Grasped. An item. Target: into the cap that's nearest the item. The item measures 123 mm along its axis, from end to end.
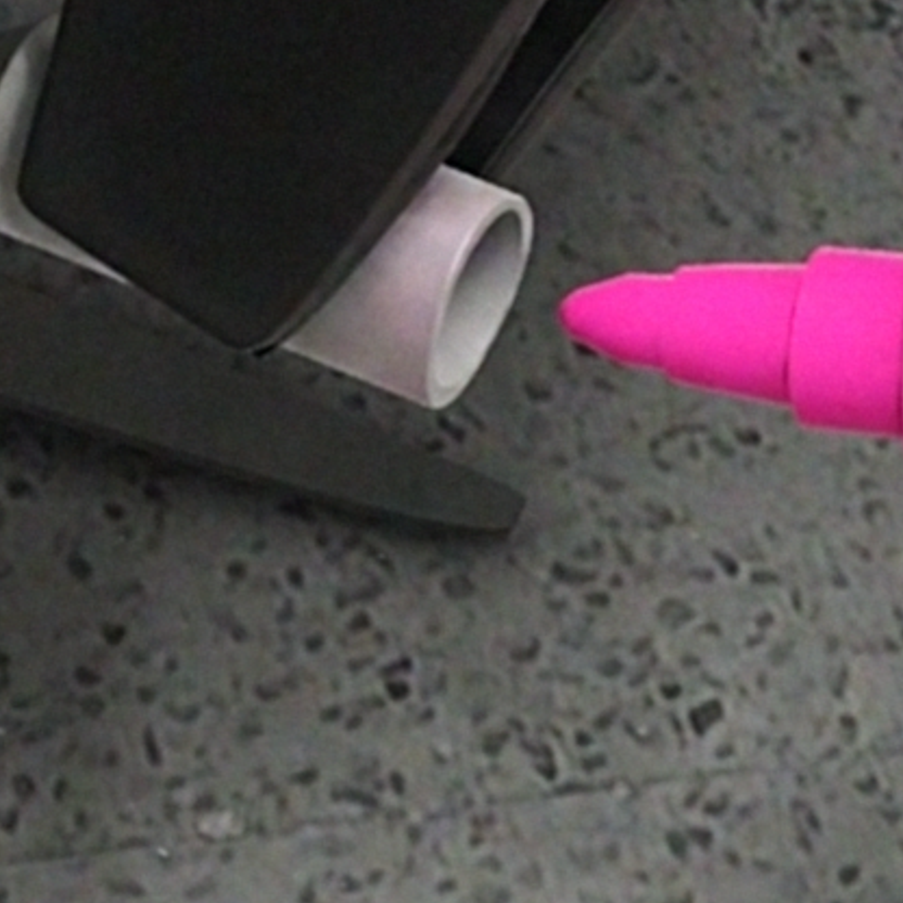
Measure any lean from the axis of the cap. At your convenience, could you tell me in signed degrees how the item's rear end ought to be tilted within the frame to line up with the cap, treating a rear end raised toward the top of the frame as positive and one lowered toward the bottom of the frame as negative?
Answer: -15.9°

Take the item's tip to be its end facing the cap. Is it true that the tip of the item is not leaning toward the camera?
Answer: Yes

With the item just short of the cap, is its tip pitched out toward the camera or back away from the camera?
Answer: Back away from the camera

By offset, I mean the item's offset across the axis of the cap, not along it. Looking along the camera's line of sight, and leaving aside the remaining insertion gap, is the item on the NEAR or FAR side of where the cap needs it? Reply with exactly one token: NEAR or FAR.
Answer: NEAR

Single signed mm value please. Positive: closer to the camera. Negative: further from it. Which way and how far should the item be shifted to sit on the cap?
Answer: -2

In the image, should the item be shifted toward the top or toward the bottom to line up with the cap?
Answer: Toward the bottom
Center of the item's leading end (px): (560, 312)
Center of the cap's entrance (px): (479, 297)
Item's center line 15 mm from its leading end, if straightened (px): (768, 397)
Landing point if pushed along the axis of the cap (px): (477, 278)
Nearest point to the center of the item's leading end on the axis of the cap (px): (562, 332)
